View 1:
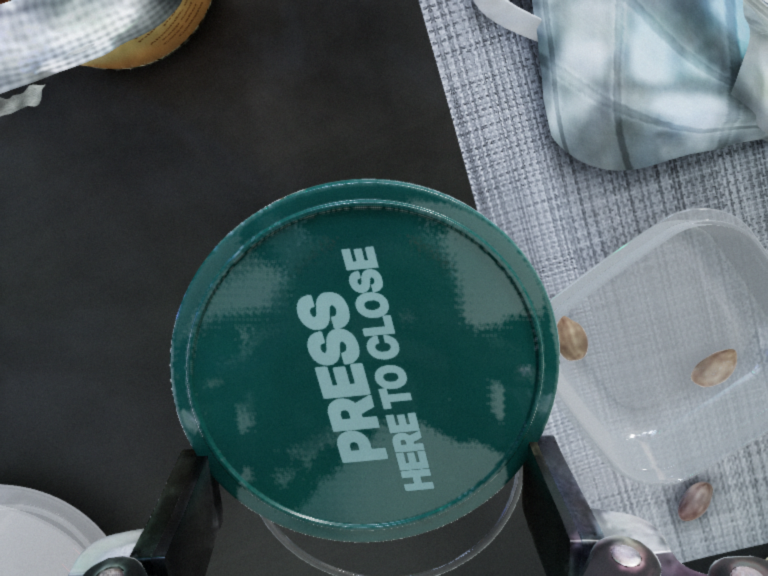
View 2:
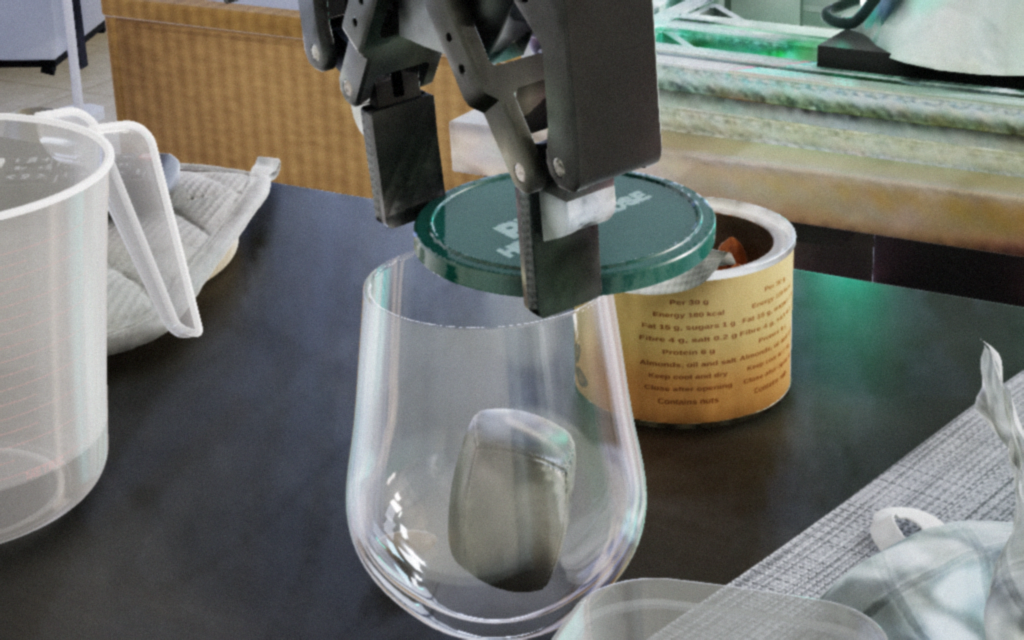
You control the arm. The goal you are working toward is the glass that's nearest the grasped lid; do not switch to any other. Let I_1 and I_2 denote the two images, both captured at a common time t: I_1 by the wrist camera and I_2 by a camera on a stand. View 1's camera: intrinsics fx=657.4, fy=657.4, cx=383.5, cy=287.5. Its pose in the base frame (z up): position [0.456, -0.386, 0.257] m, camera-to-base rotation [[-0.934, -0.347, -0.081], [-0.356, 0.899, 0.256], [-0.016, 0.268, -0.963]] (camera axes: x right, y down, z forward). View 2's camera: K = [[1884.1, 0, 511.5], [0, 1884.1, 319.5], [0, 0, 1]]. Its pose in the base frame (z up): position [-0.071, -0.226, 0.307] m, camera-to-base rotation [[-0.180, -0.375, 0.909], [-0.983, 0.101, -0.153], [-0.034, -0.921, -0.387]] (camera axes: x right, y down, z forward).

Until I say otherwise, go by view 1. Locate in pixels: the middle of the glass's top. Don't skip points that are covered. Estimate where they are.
[384, 466]
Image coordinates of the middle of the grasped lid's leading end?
[366, 368]
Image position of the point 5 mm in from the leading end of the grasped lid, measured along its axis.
[365, 377]
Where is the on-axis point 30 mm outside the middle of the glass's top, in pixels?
[381, 542]
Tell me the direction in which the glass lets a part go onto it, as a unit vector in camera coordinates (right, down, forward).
[0.02, -0.27, 0.96]
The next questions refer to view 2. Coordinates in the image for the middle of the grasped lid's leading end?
[564, 237]
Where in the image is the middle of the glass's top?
[487, 280]
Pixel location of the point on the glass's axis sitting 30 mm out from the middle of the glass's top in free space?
[483, 181]
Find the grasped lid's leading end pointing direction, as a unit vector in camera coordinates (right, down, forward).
[0.04, 0.91, 0.42]
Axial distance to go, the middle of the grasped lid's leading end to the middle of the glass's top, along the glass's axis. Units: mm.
5.5 mm
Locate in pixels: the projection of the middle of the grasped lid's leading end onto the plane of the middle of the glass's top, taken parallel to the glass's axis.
[564, 255]
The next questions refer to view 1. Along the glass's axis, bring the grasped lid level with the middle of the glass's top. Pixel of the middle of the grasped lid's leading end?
[367, 359]
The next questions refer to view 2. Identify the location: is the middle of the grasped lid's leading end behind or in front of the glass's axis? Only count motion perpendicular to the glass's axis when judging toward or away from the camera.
Behind
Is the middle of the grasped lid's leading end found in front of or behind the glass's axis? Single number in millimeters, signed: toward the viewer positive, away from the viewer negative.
-18.4
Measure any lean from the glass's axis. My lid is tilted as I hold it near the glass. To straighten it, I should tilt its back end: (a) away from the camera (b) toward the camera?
a
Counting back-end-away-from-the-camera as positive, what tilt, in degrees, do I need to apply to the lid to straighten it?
2 degrees
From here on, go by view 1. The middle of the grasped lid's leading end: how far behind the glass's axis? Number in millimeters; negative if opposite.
-28.7
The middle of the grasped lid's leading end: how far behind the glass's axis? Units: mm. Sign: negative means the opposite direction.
-28.7
